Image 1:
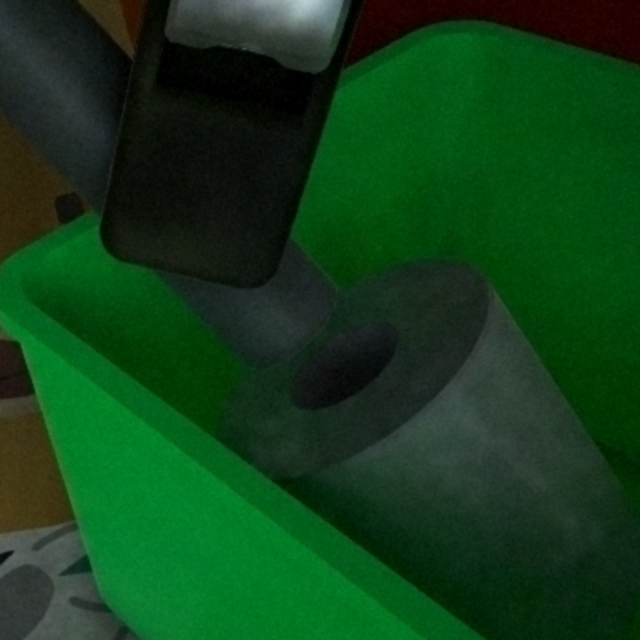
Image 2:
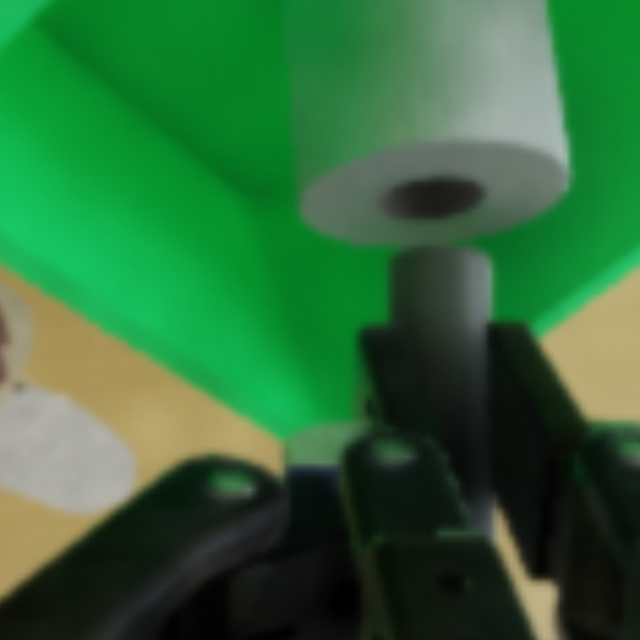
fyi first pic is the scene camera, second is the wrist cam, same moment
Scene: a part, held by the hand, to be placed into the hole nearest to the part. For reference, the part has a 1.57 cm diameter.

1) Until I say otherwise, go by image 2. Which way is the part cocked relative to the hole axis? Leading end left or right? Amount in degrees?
5° right
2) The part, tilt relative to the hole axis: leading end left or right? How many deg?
5° right
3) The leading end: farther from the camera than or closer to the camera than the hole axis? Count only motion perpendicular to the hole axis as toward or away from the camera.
farther
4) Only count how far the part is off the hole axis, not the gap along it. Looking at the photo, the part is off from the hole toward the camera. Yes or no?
No
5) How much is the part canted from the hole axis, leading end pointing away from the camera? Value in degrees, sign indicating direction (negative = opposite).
-5
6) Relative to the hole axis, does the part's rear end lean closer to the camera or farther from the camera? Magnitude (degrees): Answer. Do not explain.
5° farther
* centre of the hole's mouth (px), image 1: (342, 365)
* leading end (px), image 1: (295, 331)
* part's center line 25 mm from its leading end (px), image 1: (167, 196)
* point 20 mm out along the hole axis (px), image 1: (259, 255)
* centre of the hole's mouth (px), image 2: (431, 199)
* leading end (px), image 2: (437, 254)
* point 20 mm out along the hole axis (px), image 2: (444, 322)
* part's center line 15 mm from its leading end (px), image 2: (439, 349)
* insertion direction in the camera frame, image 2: [-0.05, -0.96, 0.29]
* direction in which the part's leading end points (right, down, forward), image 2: [0.01, -0.98, 0.18]
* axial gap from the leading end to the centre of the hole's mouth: 8.3 mm
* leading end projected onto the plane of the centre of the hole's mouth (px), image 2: (432, 204)
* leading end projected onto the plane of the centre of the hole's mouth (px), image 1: (328, 375)
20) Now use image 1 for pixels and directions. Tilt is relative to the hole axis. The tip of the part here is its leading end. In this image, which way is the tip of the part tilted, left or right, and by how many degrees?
Right, 5 degrees
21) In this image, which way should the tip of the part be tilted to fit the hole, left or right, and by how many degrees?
Left, 5 degrees
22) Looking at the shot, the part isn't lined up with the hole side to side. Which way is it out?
Left
